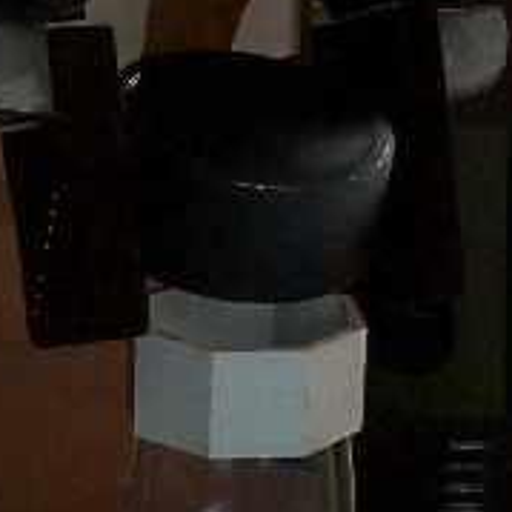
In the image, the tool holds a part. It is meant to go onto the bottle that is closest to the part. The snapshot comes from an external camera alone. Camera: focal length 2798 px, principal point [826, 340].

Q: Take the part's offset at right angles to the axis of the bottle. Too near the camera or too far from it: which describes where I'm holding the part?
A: Too far from it.
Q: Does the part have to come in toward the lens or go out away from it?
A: in
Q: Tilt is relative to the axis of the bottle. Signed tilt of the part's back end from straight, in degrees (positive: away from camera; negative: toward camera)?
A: -12°
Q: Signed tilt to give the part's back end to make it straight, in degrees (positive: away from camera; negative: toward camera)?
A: +12°
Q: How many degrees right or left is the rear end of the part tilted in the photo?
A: 6° right.
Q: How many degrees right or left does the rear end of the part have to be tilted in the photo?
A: 6° left.
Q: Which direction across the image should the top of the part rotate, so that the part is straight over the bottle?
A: Left
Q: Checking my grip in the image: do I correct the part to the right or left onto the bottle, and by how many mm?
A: Right, 2.4 mm
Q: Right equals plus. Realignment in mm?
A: 2.4 mm
